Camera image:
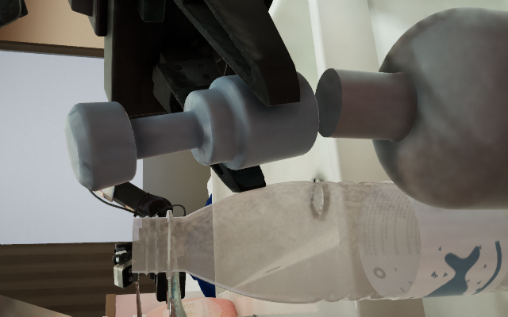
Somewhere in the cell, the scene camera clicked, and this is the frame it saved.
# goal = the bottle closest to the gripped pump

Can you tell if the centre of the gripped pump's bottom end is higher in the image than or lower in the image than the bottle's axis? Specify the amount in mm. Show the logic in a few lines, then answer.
Leading end at [293, 112], bottle at [327, 103]
Gap along the axis ≈ 11.6 mm
Pushed straight on, it lands at [325, 114]
Its miss has a component of 11.5 px down in the image
Scale that way ≈ 2.92 px/mm
Offset = 11.5 / 2.92 = 3.9 mm
Answer: lower, 3.9 mm
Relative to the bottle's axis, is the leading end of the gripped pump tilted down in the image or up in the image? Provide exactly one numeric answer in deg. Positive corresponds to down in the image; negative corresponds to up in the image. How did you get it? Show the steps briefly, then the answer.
Leading end at [293, 112]
50 mm back along its center line: [150, 136]
If it were straight, that would be at [141, 105]
The difference has a component of 29.5 px down in the image
At about 3.33 px/mm, that's 29.5 / 3.33 = 8.9 mm
Its rear end leans asin(8.9 / 50) = 10° that way, so its leading end points up in the image
Answer: -10
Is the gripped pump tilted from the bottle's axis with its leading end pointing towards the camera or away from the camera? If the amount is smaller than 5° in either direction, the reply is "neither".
away
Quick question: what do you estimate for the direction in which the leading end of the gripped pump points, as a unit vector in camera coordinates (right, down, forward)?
[0.86, -0.18, 0.47]
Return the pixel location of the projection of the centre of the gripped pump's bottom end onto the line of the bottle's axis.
[295, 101]
